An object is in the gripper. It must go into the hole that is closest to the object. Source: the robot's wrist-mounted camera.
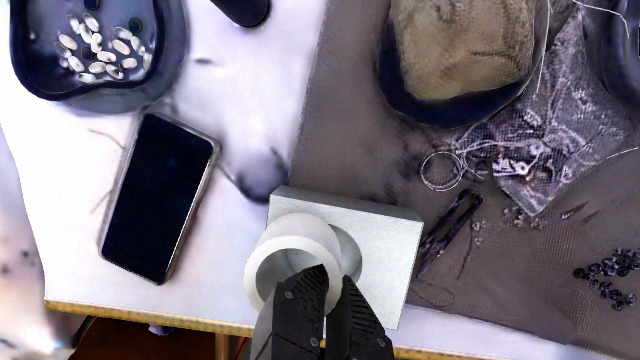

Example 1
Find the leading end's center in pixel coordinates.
[299, 251]
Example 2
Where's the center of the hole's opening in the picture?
[320, 262]
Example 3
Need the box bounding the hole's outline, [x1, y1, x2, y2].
[280, 222, 362, 299]
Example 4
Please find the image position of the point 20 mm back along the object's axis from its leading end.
[296, 263]
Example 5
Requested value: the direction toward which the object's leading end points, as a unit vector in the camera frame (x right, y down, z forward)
[0.04, -0.20, 0.98]
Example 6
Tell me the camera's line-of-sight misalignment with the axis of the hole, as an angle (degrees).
26.9
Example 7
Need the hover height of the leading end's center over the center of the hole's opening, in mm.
7.3
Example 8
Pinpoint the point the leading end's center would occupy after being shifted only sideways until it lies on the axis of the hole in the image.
[319, 266]
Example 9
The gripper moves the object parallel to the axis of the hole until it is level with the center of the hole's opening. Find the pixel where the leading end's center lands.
[301, 247]
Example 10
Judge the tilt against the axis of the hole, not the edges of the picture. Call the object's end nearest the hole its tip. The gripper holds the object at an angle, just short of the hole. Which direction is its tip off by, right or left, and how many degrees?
Left, 3.8 degrees
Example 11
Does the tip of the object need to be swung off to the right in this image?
Yes.
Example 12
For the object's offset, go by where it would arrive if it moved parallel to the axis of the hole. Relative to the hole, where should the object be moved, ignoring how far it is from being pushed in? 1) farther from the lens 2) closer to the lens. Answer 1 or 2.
1
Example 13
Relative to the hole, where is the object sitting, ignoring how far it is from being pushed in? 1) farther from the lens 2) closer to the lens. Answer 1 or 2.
2
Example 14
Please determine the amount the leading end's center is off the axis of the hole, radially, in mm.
20.2
